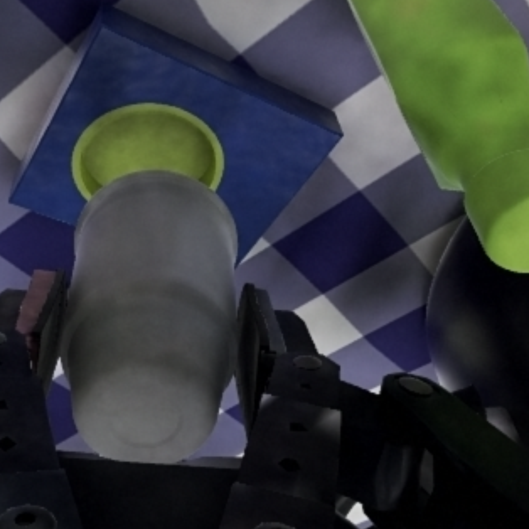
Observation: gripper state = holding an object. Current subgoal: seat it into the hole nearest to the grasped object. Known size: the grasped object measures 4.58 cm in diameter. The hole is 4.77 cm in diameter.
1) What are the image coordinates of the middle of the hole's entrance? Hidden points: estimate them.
[148, 167]
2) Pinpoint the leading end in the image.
[156, 243]
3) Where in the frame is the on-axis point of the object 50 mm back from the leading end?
[149, 354]
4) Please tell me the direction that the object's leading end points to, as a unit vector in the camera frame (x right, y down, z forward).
[-0.02, -0.40, 0.91]
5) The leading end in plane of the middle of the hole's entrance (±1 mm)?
no
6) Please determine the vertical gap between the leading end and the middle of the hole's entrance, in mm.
52.7 mm
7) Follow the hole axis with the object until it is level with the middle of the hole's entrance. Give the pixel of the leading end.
[152, 136]
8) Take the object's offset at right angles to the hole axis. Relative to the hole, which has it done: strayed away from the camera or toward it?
toward
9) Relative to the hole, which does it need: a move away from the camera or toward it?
away
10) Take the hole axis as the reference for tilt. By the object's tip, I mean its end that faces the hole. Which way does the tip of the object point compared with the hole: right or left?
Right
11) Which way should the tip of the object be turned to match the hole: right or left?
Left
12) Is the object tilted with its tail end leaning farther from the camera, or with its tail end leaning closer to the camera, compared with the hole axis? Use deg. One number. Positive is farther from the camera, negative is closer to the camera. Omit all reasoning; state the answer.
-15
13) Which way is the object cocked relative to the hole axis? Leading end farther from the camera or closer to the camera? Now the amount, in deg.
farther, 15°
